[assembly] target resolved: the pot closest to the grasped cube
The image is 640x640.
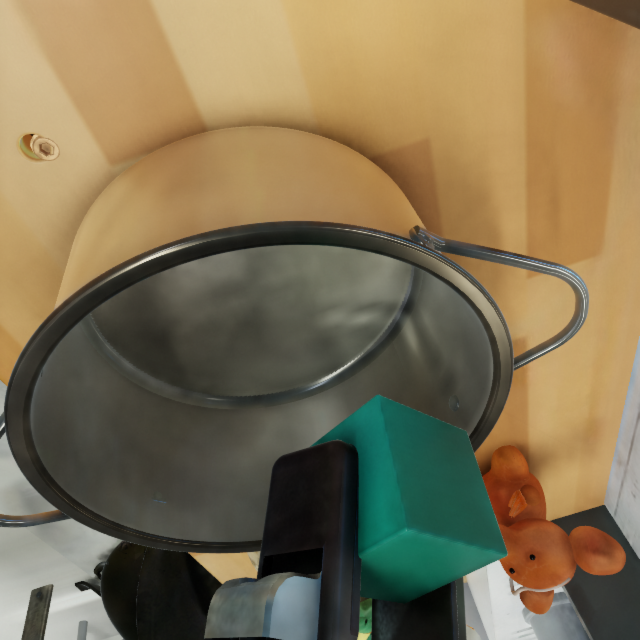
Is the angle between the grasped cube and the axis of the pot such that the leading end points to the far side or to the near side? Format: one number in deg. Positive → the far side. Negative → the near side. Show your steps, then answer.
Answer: If it were straight, the grasped cube would be seen about 57° from end-on
It's seen about 60° from end-on
Its tail end leans 60 - 57 = 3° to the far side, so its leading end points to the near side
=> -3
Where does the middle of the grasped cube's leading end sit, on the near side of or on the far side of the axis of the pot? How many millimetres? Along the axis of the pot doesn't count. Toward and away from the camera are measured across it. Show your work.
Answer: Leading end at (379, 444), pot at (278, 435)
Gap along the axis ≈ 16.1 mm
Pushed straight in, it lands at (363, 392)
Its miss has a component of 22.8 px to the near side
Scale that way ≈ 2.37 px/mm
Offset = 22.8 / 2.37 = 9.6 mm
=> Near side, 9.6 mm
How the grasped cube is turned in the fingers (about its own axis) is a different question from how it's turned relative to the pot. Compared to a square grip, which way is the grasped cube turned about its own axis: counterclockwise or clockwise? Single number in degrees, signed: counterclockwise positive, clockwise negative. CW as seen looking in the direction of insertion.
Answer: 8
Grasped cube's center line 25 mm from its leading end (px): (401, 552)
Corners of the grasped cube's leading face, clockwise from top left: (291, 458), (377, 392), (467, 429), (381, 485)
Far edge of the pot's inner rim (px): (312, 536)
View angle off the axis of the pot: 54 degrees
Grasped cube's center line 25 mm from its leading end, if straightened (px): (411, 547)
